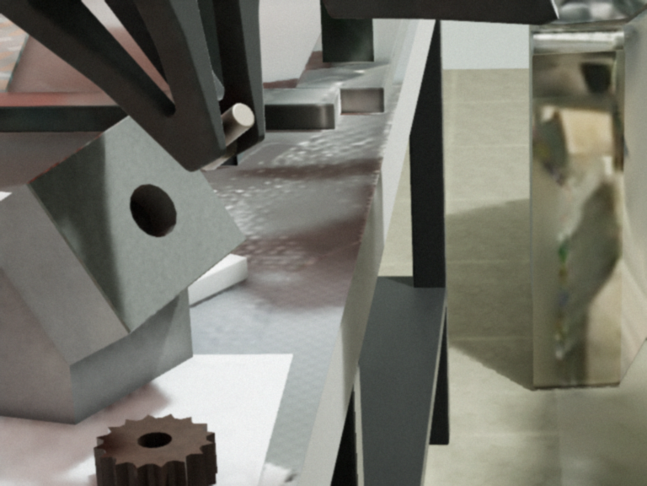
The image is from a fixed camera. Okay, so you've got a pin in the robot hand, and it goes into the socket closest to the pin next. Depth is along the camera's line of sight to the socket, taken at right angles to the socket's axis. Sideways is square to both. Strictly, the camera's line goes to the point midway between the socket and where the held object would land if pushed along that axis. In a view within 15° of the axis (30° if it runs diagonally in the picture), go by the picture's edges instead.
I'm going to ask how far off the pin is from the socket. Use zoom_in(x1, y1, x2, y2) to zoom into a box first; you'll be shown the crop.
zoom_in(20, 60, 280, 320)
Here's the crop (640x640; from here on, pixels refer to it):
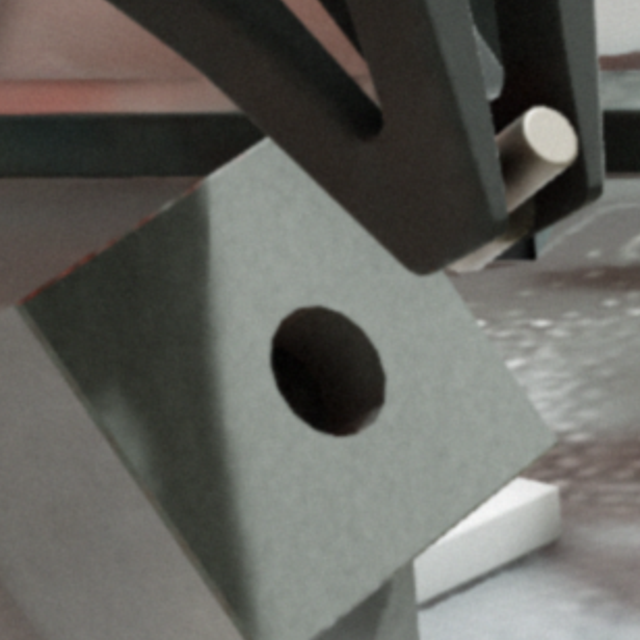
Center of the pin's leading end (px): [447, 218]
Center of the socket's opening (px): [328, 371]
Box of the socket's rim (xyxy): [270, 305, 385, 437]
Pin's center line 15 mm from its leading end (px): [526, 155]
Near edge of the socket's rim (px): [283, 399]
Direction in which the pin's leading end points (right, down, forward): [-0.59, 0.40, 0.70]
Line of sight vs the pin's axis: 44.3 deg
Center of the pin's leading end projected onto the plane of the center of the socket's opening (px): [265, 331]
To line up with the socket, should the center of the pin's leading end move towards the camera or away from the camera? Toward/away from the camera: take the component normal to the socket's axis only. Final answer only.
Away
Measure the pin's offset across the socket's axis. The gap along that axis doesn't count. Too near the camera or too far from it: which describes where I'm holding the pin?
Too near the camera.
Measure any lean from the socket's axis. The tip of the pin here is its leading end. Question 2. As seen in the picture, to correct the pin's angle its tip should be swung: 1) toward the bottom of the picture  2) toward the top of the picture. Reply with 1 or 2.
2
